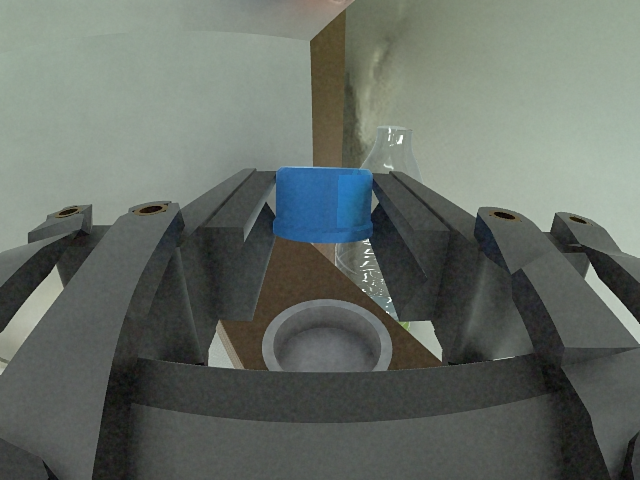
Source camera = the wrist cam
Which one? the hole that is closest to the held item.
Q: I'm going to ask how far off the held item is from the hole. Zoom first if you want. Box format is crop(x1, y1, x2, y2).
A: crop(240, 150, 560, 470)
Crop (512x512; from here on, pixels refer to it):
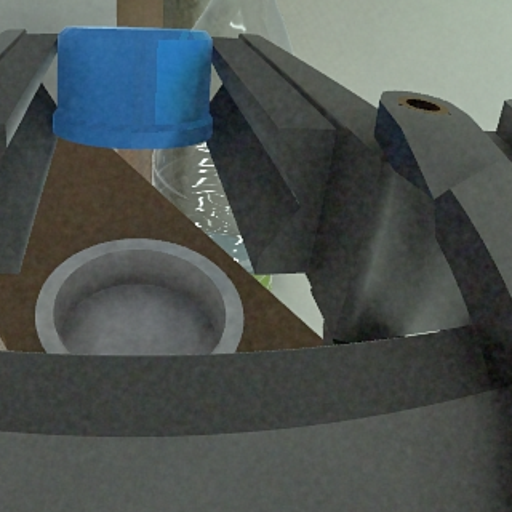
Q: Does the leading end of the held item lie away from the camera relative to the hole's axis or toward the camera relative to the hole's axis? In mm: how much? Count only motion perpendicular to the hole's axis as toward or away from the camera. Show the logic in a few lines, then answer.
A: Leading end at (132,129), hole at (139,308)
Gap along the axis ≈ 32.9 mm
Pushed straight in, it lands at (129,246)
Its miss has a component of 61.9 px away from the camera
Scale that way ≈ 3.15 px/mm
Offset = 61.9 / 3.15 = 19.7 mm
So: away, 19.7 mm
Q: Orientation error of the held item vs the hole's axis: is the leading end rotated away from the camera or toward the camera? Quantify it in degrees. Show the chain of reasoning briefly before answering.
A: If it were straight, the held item would be seen about 59° from end-on
It's seen about 78° from end-on
Its tail end leans 78 - 59 = 19° away from the camera, so its leading end points toward the camera
So: toward, 19 deg
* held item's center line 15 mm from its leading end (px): (134,56)
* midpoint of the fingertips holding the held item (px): (131,82)
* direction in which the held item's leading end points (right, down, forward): [-0.03, 0.97, 0.24]
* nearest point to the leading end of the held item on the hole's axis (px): (145,187)
